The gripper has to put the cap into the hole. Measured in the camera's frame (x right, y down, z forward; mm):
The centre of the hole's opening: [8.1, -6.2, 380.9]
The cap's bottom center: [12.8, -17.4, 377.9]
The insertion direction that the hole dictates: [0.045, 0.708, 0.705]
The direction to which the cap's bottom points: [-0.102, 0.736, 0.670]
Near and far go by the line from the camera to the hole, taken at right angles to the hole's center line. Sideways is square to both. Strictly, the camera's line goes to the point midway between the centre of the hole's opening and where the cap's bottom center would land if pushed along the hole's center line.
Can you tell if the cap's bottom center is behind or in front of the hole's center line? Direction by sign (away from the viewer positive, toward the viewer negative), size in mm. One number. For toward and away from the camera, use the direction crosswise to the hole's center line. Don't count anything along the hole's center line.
5.8
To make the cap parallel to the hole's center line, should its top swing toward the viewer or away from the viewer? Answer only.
Toward
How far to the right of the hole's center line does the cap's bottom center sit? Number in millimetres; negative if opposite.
5.2
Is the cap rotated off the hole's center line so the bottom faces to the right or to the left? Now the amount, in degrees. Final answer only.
Left, 8 deg
